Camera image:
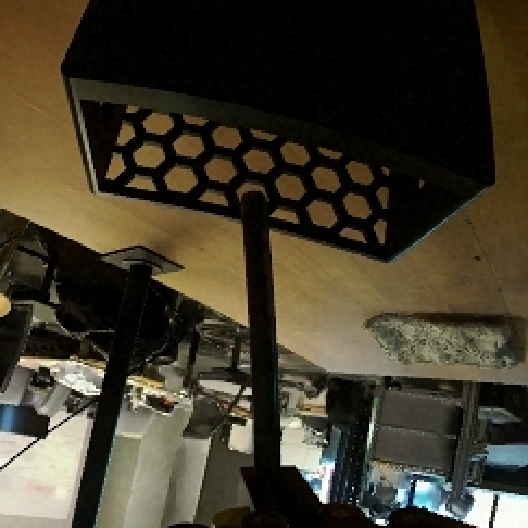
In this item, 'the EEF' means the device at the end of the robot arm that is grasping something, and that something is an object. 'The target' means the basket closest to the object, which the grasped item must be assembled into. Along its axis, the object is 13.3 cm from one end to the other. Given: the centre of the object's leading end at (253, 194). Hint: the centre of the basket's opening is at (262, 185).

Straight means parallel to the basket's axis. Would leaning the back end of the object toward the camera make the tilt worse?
No
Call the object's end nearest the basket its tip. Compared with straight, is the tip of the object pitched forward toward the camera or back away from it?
The tip is pitched forward toward the camera.
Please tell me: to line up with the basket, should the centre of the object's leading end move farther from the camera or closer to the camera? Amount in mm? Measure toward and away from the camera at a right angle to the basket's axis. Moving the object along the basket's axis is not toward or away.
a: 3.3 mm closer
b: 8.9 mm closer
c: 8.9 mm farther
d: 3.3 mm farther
a
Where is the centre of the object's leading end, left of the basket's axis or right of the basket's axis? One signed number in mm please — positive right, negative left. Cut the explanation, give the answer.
-2.8
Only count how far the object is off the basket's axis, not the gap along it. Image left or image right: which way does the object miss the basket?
Image left
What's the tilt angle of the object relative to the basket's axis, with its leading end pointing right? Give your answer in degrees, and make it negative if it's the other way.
-13
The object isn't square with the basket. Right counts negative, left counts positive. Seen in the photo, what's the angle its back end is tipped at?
-13°
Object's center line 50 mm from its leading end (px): (262, 331)
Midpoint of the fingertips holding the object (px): (266, 492)
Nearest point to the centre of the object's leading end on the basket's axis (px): (261, 191)
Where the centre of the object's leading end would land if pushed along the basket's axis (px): (254, 188)
